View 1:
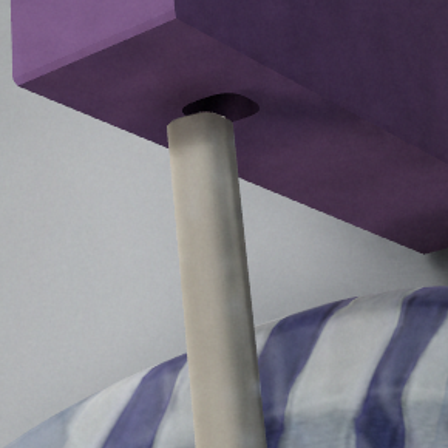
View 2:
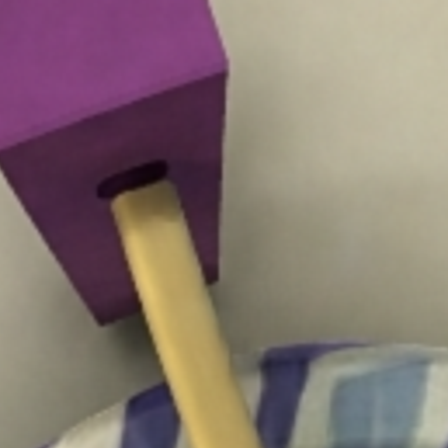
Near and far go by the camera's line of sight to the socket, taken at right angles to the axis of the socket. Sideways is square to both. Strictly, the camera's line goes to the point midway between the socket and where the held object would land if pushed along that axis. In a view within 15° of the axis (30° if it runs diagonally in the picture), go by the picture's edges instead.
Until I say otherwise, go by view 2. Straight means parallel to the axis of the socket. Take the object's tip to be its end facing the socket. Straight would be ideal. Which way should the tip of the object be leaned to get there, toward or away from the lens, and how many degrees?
Away from the lens, 4°
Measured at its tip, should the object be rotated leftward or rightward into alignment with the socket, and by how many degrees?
Leftward, 2°
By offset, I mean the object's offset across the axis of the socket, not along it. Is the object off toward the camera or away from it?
toward
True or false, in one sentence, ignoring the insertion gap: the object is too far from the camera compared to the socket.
False, it is not too far from the camera.
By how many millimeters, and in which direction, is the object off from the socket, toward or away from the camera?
3.8 mm toward the camera
